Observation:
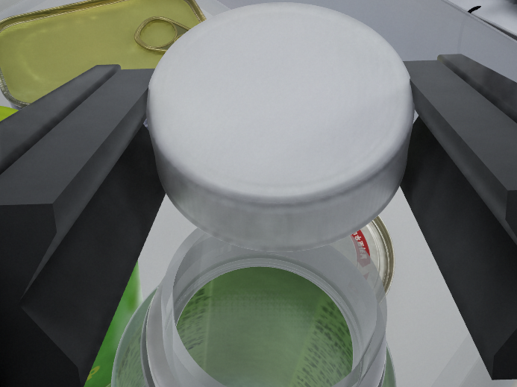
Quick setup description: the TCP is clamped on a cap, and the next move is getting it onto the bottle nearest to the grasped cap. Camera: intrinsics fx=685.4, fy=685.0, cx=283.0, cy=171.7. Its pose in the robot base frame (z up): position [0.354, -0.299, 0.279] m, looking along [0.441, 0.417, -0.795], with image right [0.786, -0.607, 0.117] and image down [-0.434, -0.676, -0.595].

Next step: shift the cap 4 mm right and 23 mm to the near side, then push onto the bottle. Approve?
Not yet. Swing the cap's top 7 deg right and 3 deg to the far side, pivoting on its bottom. Then make that move, and guide it straight on.
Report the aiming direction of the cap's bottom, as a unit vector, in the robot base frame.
[0.12, -0.06, -0.99]
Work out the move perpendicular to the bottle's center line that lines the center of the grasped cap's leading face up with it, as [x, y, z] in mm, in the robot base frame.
[-13.7, -18.3, 0.0]
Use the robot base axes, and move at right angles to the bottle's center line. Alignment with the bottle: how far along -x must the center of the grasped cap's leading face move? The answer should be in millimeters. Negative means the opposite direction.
14
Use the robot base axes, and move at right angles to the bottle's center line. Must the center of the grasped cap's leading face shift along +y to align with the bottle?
No
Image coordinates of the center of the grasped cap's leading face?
(281, 142)
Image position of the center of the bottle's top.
(276, 297)
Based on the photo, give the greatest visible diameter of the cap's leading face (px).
251
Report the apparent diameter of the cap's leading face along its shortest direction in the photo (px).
199
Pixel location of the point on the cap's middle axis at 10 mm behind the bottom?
(280, 101)
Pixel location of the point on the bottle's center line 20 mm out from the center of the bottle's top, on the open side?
(292, 227)
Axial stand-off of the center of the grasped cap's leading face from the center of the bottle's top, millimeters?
9 mm
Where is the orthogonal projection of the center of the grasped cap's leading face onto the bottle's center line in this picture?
(283, 267)
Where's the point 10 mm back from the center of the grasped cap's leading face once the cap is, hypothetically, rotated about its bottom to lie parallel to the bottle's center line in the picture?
(288, 100)
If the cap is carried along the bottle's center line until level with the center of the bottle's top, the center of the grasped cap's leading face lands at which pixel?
(275, 176)
